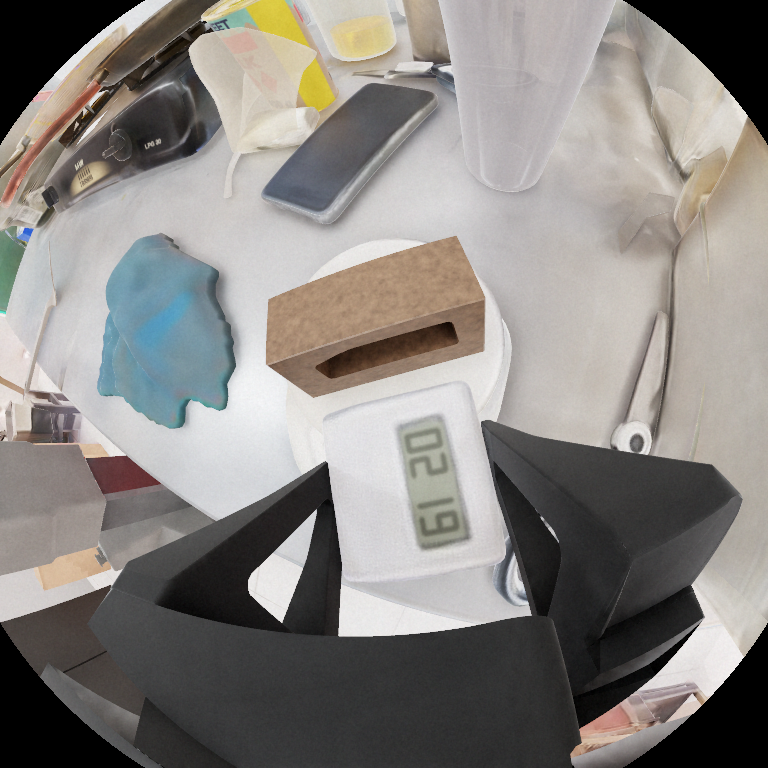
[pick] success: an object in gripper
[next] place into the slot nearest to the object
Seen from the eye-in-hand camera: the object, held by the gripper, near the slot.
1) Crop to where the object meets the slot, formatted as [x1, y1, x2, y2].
[210, 270, 590, 650]
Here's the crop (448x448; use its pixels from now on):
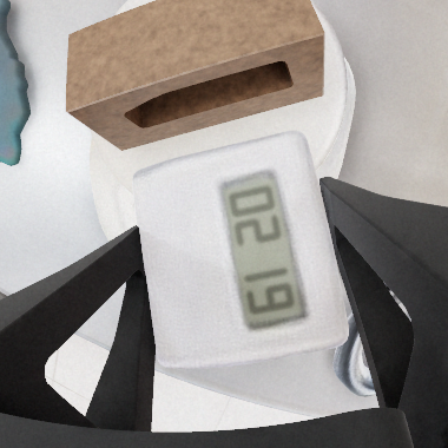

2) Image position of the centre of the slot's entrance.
(207, 96)

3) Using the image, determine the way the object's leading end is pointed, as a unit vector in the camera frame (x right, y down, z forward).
[-0.17, -0.92, 0.35]

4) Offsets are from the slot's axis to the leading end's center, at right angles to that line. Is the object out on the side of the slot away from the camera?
Yes

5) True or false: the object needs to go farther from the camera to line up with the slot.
False

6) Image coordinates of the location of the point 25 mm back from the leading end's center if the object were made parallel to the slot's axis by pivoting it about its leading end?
(233, 237)

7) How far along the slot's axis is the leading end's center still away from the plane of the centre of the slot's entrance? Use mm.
18.8 mm

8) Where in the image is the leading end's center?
(218, 154)

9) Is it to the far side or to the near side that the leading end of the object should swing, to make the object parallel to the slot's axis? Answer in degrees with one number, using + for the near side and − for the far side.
-3.5

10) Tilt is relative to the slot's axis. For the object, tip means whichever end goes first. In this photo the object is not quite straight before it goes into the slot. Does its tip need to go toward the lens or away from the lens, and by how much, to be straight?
Away from the lens, 3.5°

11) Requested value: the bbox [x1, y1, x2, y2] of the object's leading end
[133, 128, 304, 177]

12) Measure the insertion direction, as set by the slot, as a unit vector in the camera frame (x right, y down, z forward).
[-0.16, -0.90, 0.41]

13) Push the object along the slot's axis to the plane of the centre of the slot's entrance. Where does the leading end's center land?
(207, 99)
